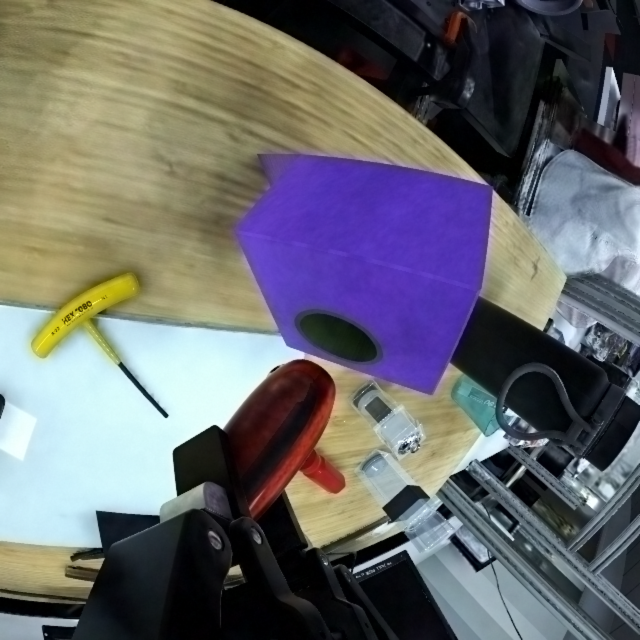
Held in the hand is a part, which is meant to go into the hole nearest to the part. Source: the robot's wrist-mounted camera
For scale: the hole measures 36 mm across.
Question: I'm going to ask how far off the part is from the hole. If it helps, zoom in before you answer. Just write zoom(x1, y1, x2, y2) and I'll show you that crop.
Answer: zoom(140, 290, 420, 570)
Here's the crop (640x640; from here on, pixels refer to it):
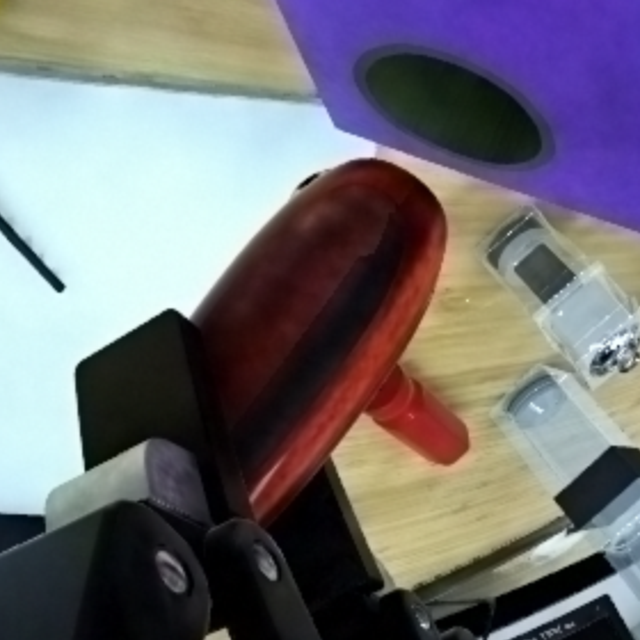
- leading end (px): (406, 183)
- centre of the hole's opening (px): (452, 113)
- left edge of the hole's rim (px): (365, 71)
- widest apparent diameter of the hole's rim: 191 px
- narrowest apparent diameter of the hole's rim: 81 px
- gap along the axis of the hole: 14.5 mm
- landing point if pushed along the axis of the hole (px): (437, 120)
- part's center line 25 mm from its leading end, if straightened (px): (348, 302)

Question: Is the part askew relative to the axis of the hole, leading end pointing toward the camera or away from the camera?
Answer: away

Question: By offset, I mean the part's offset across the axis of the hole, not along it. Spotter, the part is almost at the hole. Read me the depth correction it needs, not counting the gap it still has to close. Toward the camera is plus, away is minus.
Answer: +6.2 mm

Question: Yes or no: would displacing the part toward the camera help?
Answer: Yes

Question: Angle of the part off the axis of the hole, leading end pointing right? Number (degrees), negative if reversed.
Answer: 9
